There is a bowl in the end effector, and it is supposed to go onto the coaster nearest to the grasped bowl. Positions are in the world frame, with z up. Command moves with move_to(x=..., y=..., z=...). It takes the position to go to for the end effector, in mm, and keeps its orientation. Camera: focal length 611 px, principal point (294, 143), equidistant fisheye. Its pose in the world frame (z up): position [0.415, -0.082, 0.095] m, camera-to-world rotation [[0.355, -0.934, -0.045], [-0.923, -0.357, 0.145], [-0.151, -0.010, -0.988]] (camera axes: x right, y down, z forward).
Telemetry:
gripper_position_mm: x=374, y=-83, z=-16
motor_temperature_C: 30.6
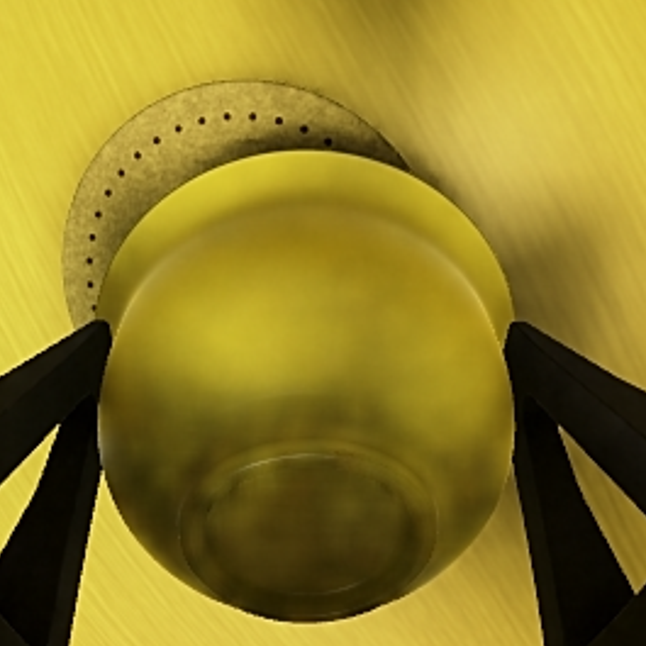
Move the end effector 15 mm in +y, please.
move_to(x=374, y=-68, z=-16)

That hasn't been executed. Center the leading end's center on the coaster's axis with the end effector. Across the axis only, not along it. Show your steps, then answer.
Now at x=374, y=-83, z=-16
Move by x=6, y=21, z=0
x: 374 + 6 = 380
y: -83 + 21 = -62
z: -16 + 0 = -16
So: move_to(x=380, y=-62, z=-16)

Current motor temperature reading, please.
30.6 C
